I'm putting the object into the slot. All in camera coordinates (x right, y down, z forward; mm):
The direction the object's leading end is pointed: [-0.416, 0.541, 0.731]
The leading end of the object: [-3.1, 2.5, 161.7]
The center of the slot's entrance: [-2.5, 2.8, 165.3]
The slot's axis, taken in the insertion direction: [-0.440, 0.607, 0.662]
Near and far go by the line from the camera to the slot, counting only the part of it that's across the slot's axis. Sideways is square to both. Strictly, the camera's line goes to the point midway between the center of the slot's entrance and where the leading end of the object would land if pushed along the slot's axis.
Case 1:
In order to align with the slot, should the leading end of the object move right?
yes
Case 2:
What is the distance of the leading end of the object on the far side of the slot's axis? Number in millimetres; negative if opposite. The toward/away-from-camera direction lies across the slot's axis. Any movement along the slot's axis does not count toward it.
-3
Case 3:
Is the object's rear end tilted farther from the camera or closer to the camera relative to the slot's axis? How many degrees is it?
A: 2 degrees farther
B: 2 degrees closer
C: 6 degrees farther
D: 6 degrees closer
D
